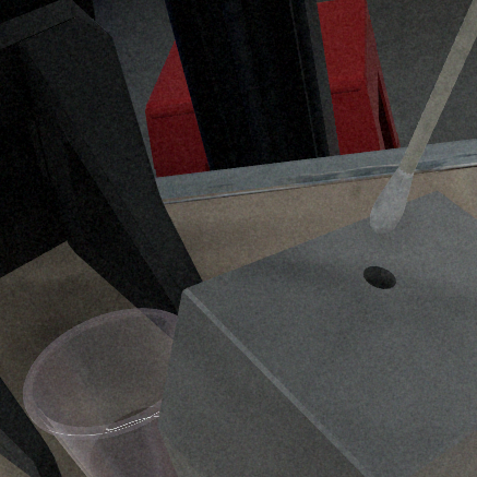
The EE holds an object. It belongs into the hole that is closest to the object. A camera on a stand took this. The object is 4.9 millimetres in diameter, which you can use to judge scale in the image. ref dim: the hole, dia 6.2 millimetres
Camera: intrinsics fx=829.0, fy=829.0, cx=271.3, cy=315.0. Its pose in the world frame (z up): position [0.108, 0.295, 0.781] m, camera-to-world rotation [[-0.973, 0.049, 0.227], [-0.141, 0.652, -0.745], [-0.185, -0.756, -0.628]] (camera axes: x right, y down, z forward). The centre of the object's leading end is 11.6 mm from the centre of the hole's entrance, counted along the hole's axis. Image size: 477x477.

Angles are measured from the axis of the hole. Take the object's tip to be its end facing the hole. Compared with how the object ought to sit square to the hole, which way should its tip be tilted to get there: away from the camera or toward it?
Toward it
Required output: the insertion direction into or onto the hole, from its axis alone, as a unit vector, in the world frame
[0.39, 0.00, -0.92]
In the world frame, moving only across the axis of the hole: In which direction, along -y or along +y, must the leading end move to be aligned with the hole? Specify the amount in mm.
-y, 3.3 mm
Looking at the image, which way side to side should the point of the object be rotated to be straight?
Right
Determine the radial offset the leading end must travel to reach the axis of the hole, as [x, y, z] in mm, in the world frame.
[-3.4, -3.3, -1.5]
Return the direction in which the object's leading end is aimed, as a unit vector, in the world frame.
[0.42, -0.09, -0.90]
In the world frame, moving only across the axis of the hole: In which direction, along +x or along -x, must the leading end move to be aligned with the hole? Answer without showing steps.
-x
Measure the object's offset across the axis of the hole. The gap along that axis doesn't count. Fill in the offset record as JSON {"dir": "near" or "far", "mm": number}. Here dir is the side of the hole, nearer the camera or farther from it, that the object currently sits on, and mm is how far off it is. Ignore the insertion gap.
{"dir": "near", "mm": 3.9}
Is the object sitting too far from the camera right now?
No
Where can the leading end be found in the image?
(377, 232)
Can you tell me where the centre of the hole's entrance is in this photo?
(379, 277)
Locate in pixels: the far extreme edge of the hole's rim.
(383, 267)
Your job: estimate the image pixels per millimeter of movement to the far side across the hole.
3.3
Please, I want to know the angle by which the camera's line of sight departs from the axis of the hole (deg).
53°
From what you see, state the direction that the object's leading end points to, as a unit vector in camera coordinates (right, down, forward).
[-0.23, 0.64, 0.73]
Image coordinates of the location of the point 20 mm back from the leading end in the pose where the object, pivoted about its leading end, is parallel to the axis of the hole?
(416, 130)
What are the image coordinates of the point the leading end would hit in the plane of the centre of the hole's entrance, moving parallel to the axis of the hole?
(358, 283)
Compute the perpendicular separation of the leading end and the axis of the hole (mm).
5.0 mm
